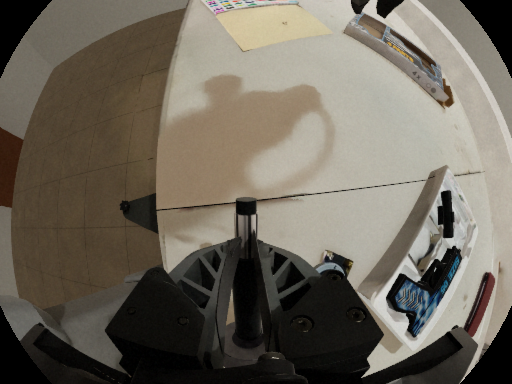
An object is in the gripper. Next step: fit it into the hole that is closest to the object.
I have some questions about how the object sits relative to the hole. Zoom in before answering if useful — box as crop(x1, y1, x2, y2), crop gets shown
crop(160, 220, 320, 380)
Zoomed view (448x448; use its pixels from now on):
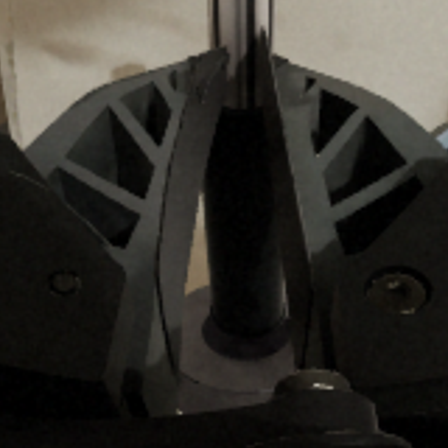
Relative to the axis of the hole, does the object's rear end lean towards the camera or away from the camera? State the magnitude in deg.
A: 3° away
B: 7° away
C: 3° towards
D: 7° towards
D
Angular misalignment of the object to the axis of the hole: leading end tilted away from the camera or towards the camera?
away
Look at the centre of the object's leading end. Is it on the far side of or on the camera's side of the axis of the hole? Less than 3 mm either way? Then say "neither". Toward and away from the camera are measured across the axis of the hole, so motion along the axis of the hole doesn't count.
neither
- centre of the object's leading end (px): (247, 311)
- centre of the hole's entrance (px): (246, 329)
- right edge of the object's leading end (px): (285, 309)
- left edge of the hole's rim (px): (201, 329)
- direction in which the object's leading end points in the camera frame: [0.00, 0.98, 0.18]
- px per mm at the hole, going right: 3.2
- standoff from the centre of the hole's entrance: 0.80 cm
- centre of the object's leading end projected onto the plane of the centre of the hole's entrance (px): (248, 327)
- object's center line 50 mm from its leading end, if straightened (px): (242, 181)
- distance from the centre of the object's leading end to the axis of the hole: 0.10 cm
